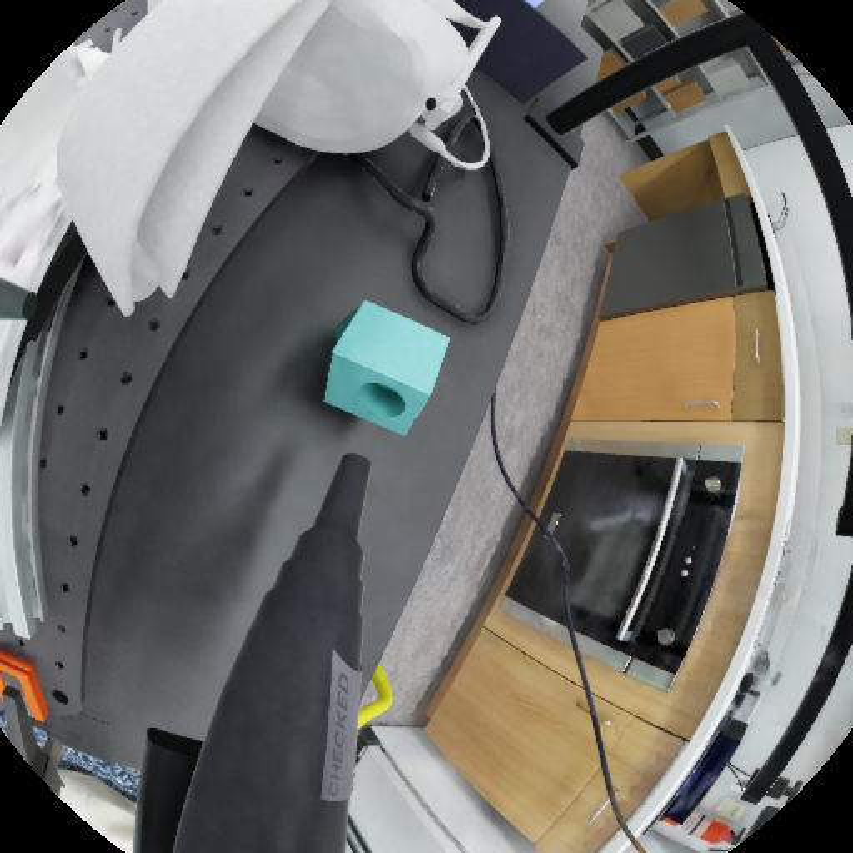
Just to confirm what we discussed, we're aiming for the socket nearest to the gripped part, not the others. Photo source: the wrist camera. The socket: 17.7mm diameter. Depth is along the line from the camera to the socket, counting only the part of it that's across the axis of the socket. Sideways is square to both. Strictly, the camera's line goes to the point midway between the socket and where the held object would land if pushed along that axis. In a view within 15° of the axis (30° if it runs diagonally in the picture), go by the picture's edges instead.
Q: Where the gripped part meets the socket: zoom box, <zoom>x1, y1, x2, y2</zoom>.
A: <zoom>230, 360, 470, 600</zoom>
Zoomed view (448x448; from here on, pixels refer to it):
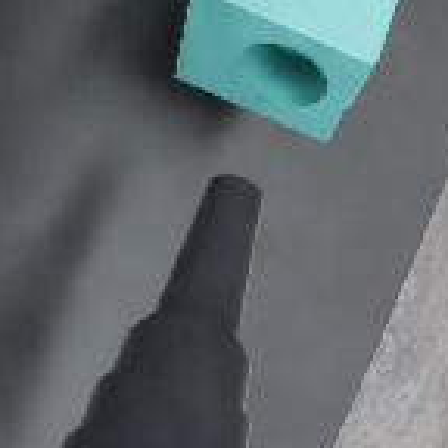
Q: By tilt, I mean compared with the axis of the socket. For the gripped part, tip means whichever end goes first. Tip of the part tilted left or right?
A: Left
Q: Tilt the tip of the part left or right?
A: Right
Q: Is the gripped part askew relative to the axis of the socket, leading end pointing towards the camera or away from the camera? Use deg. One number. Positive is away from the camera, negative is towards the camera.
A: +6
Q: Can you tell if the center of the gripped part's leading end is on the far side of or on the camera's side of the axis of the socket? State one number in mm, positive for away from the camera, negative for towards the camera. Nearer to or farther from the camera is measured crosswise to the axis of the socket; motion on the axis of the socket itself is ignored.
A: +4.1
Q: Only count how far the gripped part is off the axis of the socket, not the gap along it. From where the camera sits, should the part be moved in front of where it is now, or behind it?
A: in front
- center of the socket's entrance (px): (282, 75)
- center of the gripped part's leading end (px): (235, 191)
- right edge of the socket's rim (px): (326, 94)
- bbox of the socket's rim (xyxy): [238, 42, 327, 105]
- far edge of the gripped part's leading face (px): (230, 205)
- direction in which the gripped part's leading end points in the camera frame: [0.14, -0.77, 0.62]
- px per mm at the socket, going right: 5.4
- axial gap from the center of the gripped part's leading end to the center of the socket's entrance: 23.3 mm
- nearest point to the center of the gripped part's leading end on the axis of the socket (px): (237, 181)
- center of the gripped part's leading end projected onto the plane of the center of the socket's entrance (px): (279, 88)
